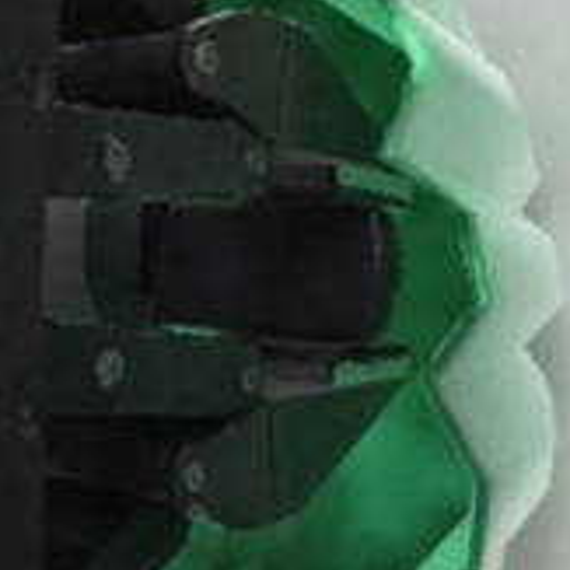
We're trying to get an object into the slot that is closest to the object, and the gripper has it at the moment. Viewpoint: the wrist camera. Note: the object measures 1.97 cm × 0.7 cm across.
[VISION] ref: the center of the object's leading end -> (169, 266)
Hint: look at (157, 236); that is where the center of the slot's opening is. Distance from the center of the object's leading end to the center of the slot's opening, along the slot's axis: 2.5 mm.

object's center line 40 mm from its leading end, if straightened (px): (391, 279)
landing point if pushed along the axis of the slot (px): (157, 265)
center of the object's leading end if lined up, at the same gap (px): (169, 237)
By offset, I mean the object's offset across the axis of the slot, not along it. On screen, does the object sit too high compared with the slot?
No
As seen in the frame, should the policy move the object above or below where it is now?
Above
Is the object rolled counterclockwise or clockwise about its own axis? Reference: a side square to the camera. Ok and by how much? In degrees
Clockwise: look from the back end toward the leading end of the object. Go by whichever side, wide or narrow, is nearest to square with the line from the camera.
clockwise, 11.8°
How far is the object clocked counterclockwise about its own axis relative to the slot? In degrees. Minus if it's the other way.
-13.2
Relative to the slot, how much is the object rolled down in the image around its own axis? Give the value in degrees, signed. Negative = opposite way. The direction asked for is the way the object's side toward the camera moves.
-13.2
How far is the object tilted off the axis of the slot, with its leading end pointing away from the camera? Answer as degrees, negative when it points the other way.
+11.0
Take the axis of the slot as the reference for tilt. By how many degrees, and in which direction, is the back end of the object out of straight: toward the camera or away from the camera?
11.0°, toward the camera
